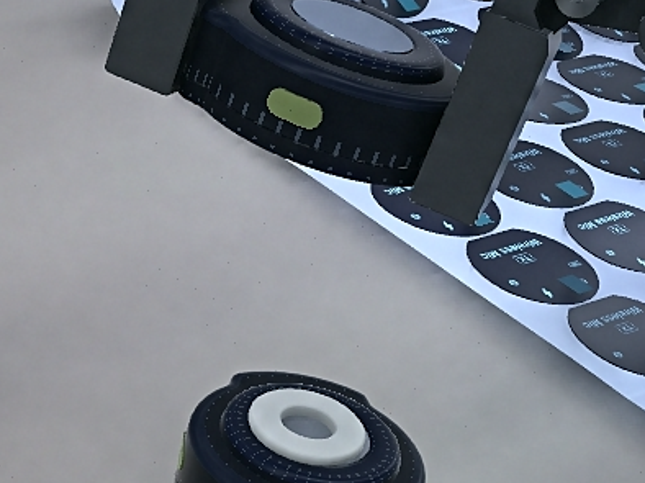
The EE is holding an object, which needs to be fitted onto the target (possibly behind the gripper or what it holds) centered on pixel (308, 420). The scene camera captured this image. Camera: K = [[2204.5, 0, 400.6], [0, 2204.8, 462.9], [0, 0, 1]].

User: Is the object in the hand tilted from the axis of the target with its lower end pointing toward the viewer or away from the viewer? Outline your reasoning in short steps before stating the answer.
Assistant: Lower end at (308, 124)
10 mm back along its center line: (338, 39)
If it were straight, that would be at (331, 41)
The difference has a component of 4.5 px away from the viewer
At about 3.61 px/mm, that's 4.5 / 3.61 = 1.2 mm
Its back end leans asin(1.2 / 10) = 7° that way, so its lower end points toward the viewer
=> Toward
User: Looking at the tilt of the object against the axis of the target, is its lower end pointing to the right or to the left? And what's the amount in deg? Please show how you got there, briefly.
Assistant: Lower end at (308, 124)
10 mm back along its center line: (338, 39)
If it were straight, that would be at (331, 41)
The difference has a component of 6.4 px to the right
At about 9.34 px/mm, that's 6.4 / 9.34 = 0.7 mm
Its back end leans asin(0.7 / 10) = 4° that way, so its lower end points to the left
=> Left, 4°
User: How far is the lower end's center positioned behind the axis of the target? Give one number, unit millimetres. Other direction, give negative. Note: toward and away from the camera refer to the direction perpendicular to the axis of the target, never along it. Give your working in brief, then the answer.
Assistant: Lower end at (308, 124), target at (308, 420)
Gap along the axis ≈ 36.6 mm
Pushed straight on, it lands at (234, 398)
Its miss has a component of 1.8 px away from the viewer
Scale that way ≈ 4.47 px/mm
Offset = 1.8 / 4.47 = 0.4 mm
=> 0.4
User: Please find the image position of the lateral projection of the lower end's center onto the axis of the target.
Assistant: (388, 149)
